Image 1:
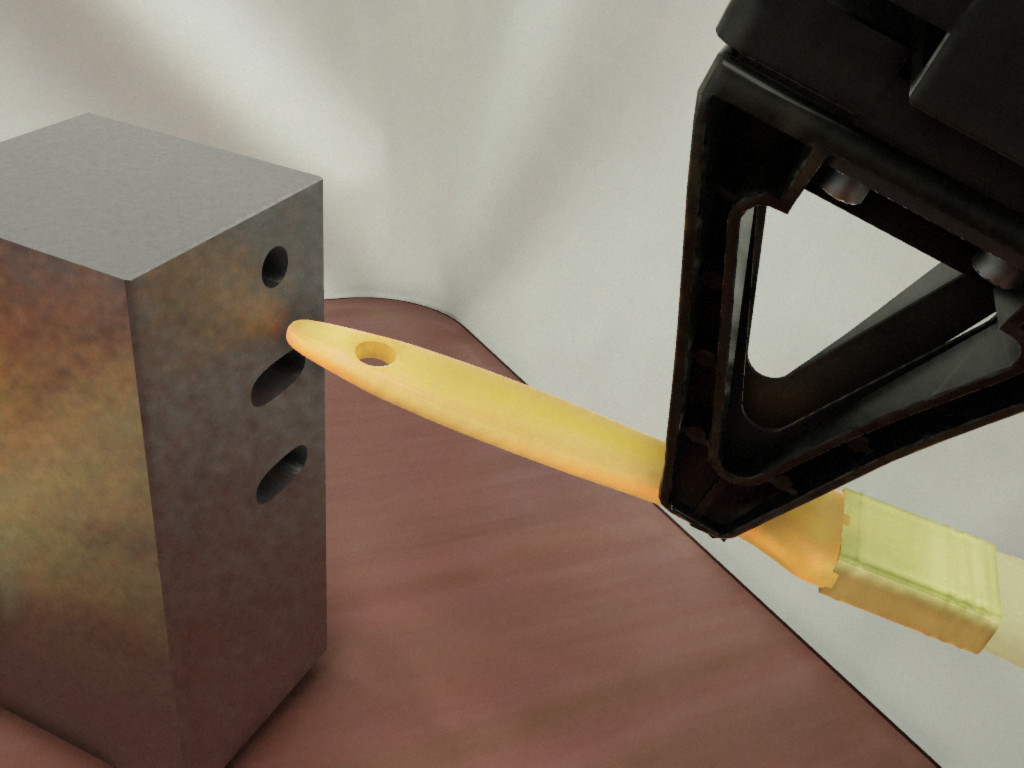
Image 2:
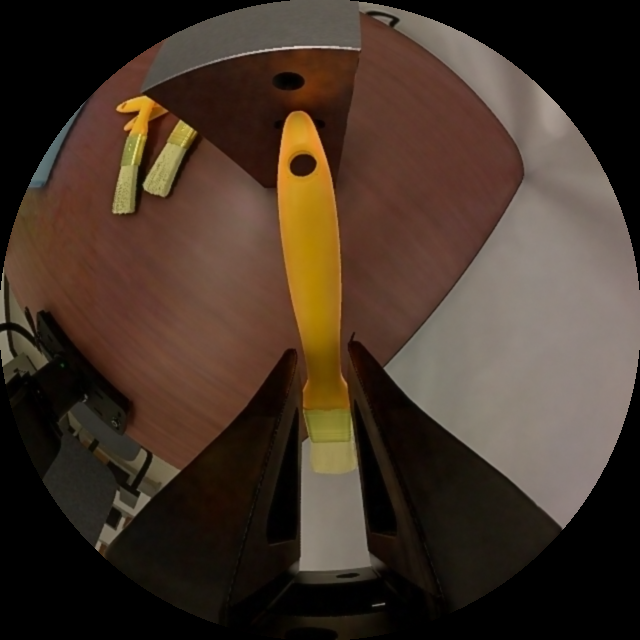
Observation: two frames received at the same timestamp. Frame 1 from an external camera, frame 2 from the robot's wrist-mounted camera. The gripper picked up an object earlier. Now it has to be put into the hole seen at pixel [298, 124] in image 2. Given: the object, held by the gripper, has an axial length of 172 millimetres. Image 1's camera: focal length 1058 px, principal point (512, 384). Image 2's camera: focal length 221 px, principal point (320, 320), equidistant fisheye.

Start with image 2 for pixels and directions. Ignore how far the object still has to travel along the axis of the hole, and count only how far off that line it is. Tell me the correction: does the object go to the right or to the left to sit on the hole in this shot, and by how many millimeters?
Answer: To the right, 1 millimeter

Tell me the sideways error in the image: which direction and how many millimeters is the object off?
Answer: Left, 1 mm

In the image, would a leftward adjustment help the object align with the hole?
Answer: No

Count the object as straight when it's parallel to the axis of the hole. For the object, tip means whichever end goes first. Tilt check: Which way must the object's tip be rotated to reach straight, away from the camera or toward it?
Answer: The tip must be rotated 7° away from the camera.

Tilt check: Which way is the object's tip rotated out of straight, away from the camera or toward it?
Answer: The tip is rotated 7° toward the camera.

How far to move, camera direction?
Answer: 11 mm away from the camera.

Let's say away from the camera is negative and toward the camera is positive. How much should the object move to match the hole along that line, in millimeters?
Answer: -11 mm

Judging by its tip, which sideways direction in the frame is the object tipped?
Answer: Left

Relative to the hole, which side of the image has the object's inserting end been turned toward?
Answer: Left

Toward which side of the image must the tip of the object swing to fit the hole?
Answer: Right
